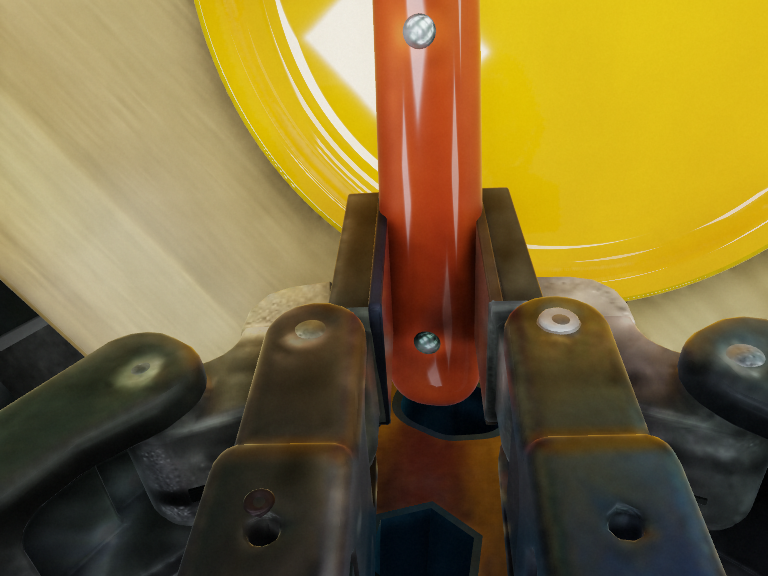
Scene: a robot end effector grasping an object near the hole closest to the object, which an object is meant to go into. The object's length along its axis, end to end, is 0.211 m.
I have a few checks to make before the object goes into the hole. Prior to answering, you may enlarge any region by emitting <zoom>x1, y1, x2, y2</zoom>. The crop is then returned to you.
<zoom>200, 90, 610, 500</zoom>
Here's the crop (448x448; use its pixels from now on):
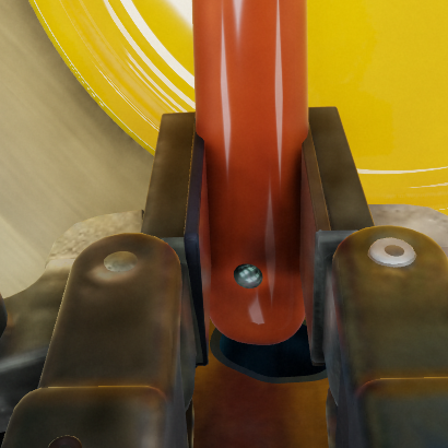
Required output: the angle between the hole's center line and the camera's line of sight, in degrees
51
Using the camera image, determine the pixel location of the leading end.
(257, 336)
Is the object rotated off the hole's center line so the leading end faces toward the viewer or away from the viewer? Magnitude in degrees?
0 deg
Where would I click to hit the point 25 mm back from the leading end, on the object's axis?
(253, 211)
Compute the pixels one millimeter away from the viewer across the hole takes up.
3.6
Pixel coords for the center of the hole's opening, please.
(276, 345)
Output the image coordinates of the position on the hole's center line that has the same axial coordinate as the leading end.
(276, 337)
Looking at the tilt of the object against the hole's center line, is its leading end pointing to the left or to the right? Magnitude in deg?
4 deg right
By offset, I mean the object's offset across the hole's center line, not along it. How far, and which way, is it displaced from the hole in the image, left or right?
3.4 mm left
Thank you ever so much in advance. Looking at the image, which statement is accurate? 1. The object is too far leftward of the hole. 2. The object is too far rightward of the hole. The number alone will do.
1
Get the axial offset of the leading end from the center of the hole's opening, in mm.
1.7
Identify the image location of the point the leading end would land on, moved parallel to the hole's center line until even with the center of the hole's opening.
(257, 344)
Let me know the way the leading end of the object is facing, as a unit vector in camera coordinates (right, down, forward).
[0.06, 0.88, 0.47]
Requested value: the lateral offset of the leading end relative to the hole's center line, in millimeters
3.4
